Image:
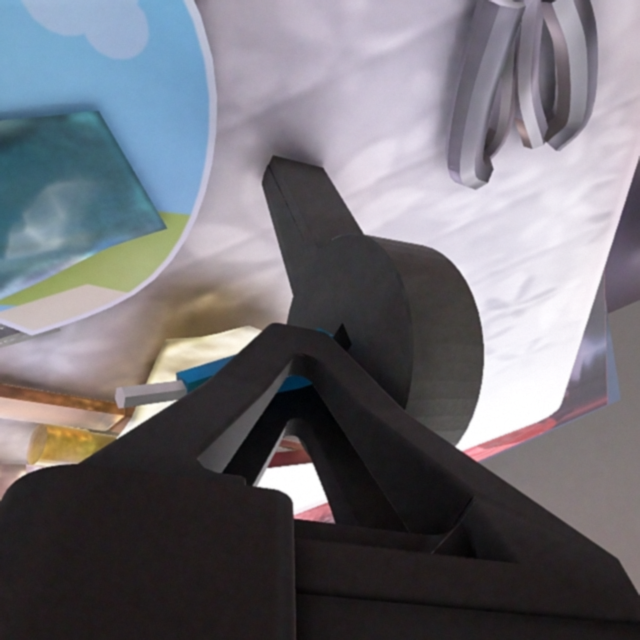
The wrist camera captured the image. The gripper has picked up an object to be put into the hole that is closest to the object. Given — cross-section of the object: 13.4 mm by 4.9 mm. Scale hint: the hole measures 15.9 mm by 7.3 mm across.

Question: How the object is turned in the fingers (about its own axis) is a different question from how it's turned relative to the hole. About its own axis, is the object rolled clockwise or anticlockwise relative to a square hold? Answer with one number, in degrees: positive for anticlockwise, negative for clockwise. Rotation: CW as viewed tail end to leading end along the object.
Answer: 12

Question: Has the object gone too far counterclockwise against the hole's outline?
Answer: Yes

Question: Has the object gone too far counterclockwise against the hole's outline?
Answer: Yes

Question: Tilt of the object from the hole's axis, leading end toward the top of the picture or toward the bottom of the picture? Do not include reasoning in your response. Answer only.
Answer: up

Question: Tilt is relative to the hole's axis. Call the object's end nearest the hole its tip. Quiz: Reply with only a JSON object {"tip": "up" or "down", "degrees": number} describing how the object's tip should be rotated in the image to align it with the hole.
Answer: {"tip": "down", "degrees": 12}

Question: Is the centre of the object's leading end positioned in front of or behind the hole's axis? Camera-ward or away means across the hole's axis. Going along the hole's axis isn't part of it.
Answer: in front

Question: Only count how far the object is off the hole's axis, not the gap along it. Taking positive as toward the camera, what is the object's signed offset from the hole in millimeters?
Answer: +2 mm

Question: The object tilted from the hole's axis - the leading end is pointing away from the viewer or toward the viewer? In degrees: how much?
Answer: away, 13 degrees
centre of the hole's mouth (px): (333, 352)
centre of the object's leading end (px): (326, 355)
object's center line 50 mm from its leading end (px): (131, 401)
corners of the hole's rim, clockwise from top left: (342, 322), (351, 344), (325, 382), (317, 360)
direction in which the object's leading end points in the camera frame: [0.74, -0.13, 0.67]
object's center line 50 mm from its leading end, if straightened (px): (114, 346)
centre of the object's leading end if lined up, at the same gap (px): (322, 352)
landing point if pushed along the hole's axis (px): (337, 355)
